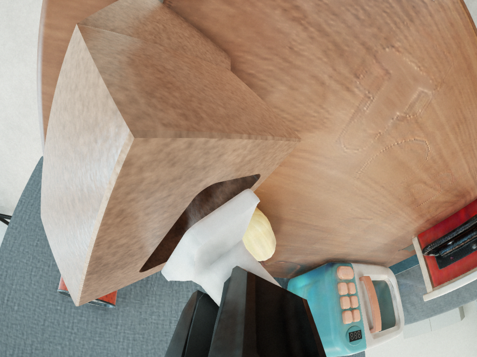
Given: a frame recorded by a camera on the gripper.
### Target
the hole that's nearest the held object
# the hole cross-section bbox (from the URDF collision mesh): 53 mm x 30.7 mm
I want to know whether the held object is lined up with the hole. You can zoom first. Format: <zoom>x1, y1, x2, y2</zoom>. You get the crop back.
<zoom>120, 110, 320, 310</zoom>
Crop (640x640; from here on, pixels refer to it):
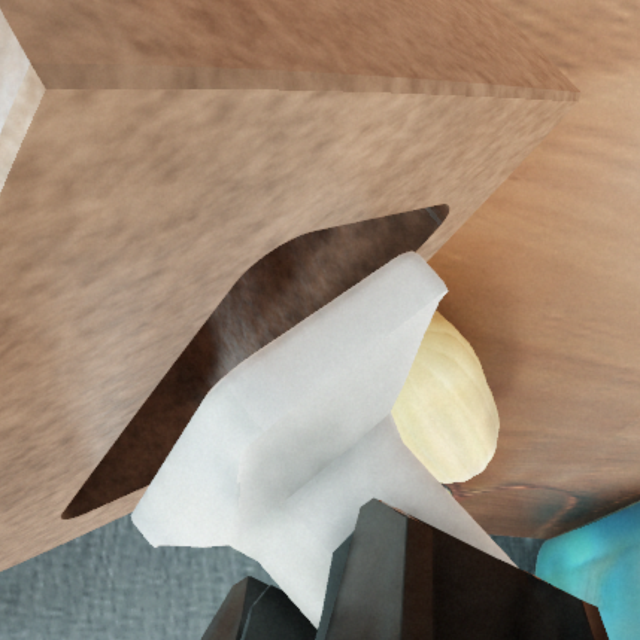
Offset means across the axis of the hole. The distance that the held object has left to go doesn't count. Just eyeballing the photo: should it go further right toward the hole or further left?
It should go further right.
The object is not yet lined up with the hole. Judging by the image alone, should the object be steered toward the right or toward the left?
Toward the right
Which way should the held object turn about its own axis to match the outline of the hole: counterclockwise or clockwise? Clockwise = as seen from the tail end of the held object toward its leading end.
clockwise
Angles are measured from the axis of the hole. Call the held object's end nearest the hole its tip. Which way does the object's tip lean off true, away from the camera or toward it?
Toward
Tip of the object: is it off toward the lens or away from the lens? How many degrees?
Toward the lens, 5°
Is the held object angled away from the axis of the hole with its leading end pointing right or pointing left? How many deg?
left, 4 degrees
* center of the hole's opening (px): (240, 380)
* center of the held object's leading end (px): (248, 404)
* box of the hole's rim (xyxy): [50, 199, 465, 528]
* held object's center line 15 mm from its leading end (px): (340, 513)
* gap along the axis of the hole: 0.003 m
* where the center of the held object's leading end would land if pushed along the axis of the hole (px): (234, 384)
